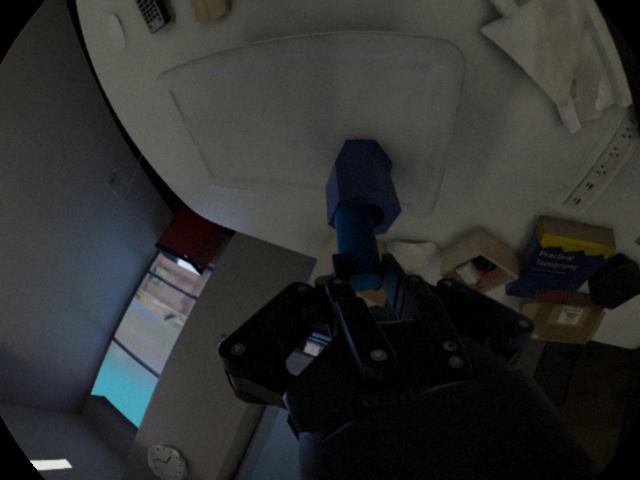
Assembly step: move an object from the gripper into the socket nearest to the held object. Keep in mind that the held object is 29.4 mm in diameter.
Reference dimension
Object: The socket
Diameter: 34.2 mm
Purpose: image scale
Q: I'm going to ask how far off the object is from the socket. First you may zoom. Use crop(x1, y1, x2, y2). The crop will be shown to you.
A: crop(260, 180, 410, 330)
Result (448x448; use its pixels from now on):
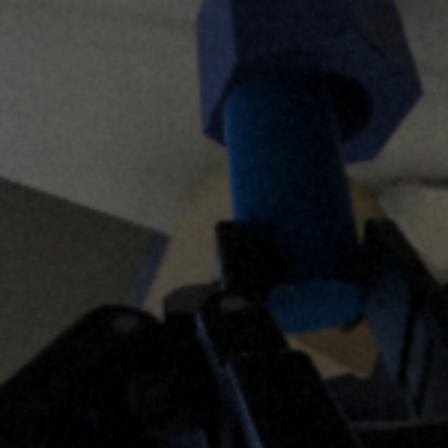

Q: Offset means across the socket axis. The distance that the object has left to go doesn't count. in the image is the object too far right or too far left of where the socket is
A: too far left

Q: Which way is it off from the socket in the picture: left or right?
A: Left

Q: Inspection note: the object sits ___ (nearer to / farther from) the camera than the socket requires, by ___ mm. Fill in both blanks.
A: Nearer to, 7.8 mm

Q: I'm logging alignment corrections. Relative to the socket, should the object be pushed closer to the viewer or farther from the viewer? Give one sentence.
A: It should be pushed farther from the viewer.
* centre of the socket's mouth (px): (312, 114)
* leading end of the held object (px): (277, 106)
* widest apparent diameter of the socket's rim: 123 px
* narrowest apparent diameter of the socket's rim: 78 px
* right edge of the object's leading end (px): (331, 98)
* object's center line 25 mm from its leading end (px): (288, 184)
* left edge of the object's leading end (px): (223, 115)
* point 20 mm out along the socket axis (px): (323, 173)
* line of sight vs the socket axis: 51°
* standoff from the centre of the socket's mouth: 1.8 mm
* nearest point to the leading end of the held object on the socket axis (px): (313, 119)
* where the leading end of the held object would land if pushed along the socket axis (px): (276, 101)
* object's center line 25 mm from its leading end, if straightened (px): (288, 183)
